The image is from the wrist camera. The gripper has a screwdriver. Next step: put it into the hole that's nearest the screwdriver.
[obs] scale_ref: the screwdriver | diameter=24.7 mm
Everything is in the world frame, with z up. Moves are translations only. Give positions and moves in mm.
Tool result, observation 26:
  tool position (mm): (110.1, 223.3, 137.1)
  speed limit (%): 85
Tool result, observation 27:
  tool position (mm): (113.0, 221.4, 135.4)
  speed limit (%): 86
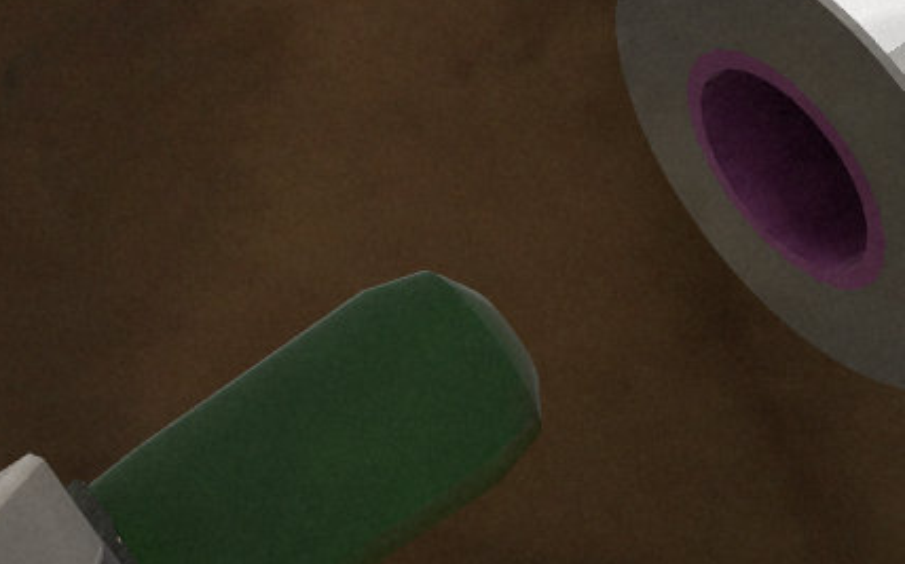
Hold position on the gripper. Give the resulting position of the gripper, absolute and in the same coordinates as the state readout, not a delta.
(113.0, 221.4, 135.4)
